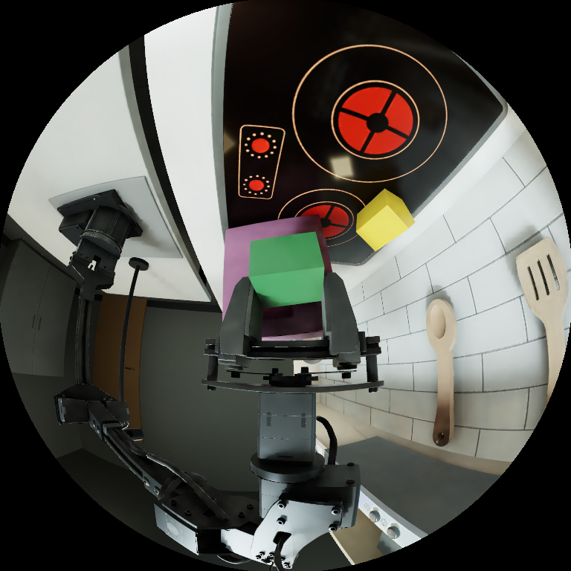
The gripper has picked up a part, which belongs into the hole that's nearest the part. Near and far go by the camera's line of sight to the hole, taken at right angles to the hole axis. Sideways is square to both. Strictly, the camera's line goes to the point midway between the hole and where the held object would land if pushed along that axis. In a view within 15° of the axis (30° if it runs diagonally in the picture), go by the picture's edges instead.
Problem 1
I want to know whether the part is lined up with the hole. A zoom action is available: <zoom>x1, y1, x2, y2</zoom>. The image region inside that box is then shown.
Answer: <zoom>200, 210, 400, 410</zoom>
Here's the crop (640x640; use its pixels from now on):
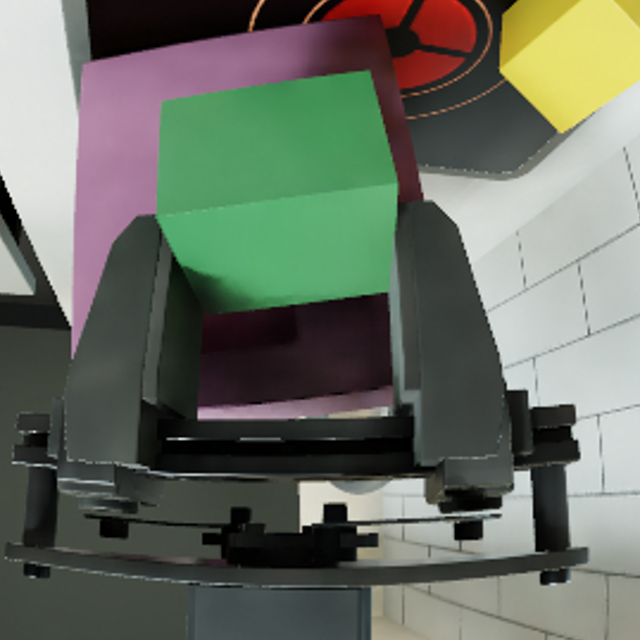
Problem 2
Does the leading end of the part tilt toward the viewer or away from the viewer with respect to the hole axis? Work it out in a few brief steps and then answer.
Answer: Leading end at [292, 249]
30 mm back along its center line: [274, 161]
If it were straight, that would be at [275, 188]
The difference has a component of 25.5 px away from the viewer
At about 5.15 px/mm, that's 25.5 / 5.15 = 5.0 mm
Its tail end leans asin(5.0 / 30) = 10° that way, so its leading end points toward the viewer
Answer: toward
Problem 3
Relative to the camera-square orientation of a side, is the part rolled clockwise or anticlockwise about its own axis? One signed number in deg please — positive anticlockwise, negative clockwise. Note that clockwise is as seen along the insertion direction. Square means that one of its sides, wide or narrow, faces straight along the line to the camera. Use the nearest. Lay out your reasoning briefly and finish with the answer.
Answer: Across its leading end, its midline runs from [204, 261] to [380, 238]
Square to the camera, that would run from [205, 267] to [379, 232]
So it's rolled about 4° clockwise
Answer: -4
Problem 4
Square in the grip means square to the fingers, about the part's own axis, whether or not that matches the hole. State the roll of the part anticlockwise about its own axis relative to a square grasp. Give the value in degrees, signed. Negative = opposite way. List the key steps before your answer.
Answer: Across its leading end, its midline runs from [204, 261] to [380, 238]
Square in the fingers, that would run from [204, 253] to [382, 245]
So it's rolled about 6° anticlockwise
Answer: 6
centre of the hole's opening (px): [203, 291]
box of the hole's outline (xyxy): [118, 220, 298, 362]
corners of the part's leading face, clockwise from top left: [203, 212], [371, 189], [391, 291], [206, 315]
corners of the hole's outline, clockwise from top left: [118, 244], [285, 220], [298, 342], [120, 362]
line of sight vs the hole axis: 21°
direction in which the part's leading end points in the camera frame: [0.13, 0.52, 0.84]
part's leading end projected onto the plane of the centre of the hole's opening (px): [298, 272]
